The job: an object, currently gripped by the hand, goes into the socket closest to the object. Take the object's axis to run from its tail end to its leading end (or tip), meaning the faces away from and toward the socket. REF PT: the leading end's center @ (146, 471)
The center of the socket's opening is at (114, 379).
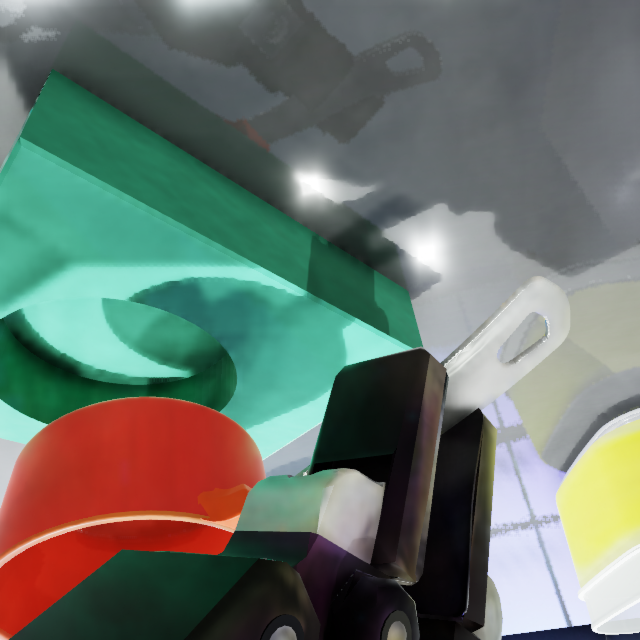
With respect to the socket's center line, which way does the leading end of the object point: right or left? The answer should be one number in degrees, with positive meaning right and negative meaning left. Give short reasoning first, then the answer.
Leading end at (146, 471)
20 mm back along its center line: (141, 543)
If it were straight, that would be at (136, 551)
The difference has a component of 3.7 px right
At about 4.47 px/mm, that's 3.7 / 4.47 = 0.8 mm
Its tail end leans asin(0.8 / 20) = 2° that way, so its leading end points left
=> -2
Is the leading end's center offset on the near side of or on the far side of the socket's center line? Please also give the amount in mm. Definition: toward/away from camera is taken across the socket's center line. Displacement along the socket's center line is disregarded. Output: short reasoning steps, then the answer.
Leading end at (146, 471), socket at (114, 379)
Gap along the axis ≈ 22.0 mm
Pushed straight in, it lands at (154, 399)
Its miss has a component of 15.7 px to the far side
Scale that way ≈ 1.99 px/mm
Offset = 15.7 / 1.99 = 7.9 mm
=> 7.9 mm to the far side
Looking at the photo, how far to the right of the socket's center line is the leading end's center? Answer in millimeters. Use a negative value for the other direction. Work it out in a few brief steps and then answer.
Leading end at (146, 471), socket at (114, 379)
Gap along the axis ≈ 22.0 mm
Pushed straight in, it lands at (154, 399)
Its miss has a component of 42.6 px right
Scale that way ≈ 3.79 px/mm
Offset = 42.6 / 3.79 = 11.2 mm
=> +11.2
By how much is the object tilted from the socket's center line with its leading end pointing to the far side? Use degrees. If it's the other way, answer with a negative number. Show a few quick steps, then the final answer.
Leading end at (146, 471)
20 mm back along its center line: (141, 543)
If it were straight, that would be at (136, 551)
The difference has a component of 6.1 px to the near side
At about 1.5 px/mm, that's 6.1 / 1.5 = 4.1 mm
Its tail end leans asin(4.1 / 20) = 12° that way, so its leading end points to the far side
=> +12
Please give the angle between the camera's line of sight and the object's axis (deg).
53
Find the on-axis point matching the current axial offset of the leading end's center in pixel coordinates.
(101, 455)
